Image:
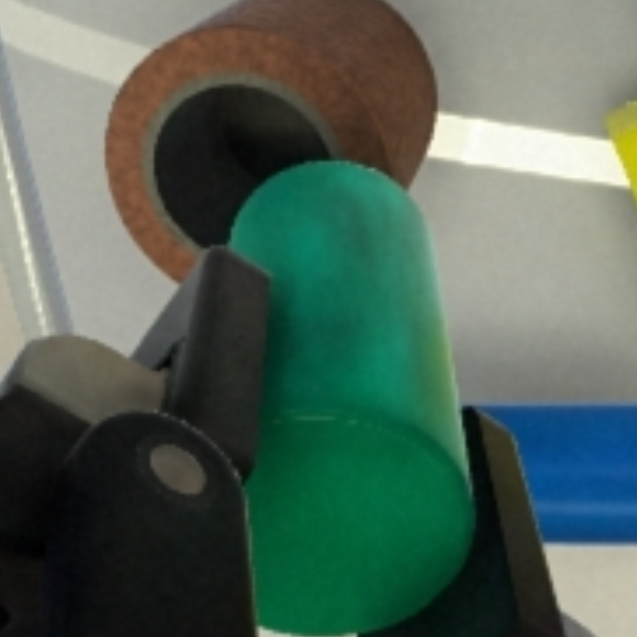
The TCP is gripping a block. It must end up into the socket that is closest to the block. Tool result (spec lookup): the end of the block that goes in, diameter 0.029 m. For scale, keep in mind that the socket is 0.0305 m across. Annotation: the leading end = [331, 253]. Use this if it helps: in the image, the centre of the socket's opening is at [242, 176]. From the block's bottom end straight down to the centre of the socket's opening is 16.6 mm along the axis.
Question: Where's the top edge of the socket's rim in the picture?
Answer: [239, 83]
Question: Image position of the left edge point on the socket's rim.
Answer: [153, 168]
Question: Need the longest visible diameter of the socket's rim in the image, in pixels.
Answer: 192 px
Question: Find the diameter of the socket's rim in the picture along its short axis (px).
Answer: 168 px
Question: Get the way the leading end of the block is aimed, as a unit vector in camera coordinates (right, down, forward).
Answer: [0.01, -0.40, 0.91]
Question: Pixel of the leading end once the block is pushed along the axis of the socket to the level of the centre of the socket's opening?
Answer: [357, 209]
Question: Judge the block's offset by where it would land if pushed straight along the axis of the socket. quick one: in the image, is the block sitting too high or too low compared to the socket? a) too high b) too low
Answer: b
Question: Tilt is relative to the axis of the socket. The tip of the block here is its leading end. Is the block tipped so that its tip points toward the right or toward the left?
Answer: Its tip points toward the left.
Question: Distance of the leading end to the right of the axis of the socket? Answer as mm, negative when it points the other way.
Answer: 18.9
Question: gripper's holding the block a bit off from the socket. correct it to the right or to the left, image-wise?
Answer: to the left
